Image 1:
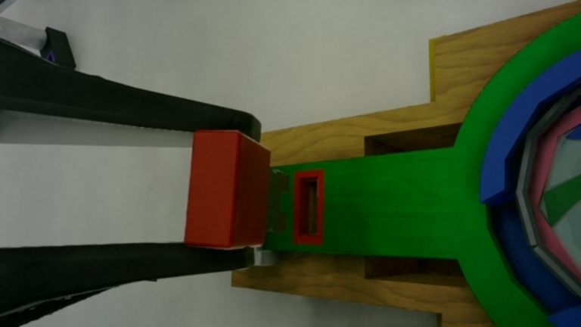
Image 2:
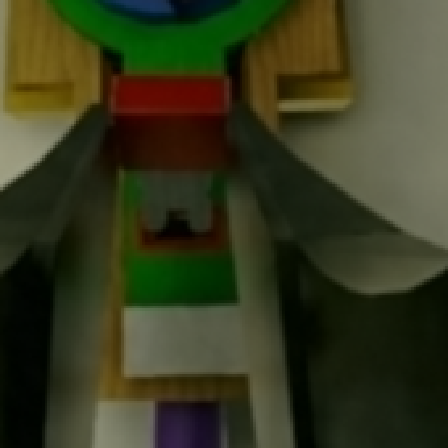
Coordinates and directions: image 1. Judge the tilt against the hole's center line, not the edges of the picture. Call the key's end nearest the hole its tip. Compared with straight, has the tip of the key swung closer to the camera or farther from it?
farther
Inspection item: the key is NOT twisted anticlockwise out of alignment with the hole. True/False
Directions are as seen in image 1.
True
